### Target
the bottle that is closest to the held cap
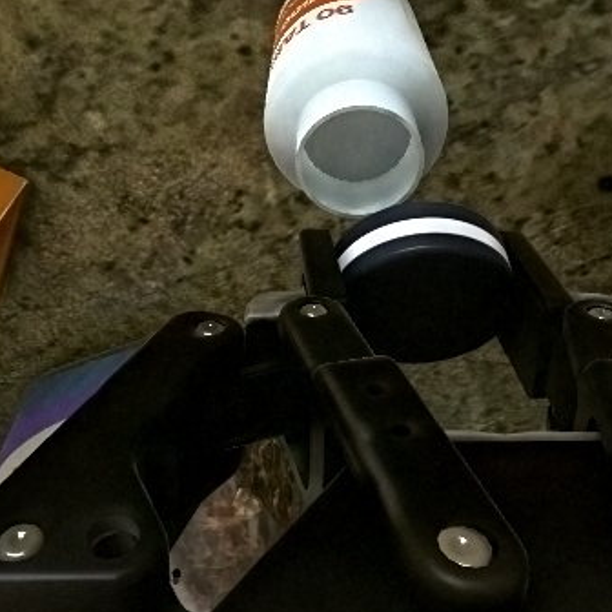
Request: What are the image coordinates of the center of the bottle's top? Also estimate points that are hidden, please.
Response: (359, 164)

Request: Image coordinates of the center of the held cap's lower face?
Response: (415, 263)

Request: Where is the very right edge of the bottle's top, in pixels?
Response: (424, 153)

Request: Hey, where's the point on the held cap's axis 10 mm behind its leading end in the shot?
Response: (421, 297)

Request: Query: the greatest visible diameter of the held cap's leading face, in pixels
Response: 176

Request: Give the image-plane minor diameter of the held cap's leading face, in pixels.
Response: 116

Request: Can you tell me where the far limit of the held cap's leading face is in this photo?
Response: (422, 316)

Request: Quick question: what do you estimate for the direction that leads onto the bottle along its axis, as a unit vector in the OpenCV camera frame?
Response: [0.05, -0.53, 0.85]

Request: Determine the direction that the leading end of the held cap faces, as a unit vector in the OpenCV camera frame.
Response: [0.00, -0.69, 0.72]

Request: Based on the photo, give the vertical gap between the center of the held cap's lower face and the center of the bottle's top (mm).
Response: 22.8

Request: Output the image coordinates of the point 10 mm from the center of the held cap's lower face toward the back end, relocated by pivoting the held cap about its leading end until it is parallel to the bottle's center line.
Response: (420, 290)

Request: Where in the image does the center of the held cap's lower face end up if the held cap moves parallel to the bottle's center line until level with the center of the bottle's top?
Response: (404, 211)

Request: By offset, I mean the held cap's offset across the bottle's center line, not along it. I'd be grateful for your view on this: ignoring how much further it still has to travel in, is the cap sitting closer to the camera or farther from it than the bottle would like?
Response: farther

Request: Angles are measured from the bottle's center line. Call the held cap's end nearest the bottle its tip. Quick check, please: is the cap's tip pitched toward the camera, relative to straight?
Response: Yes

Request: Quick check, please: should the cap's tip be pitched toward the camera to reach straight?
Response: No

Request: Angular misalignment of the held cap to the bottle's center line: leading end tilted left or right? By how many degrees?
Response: 0.0 degrees

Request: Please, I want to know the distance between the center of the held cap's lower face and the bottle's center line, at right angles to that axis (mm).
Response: 18.1
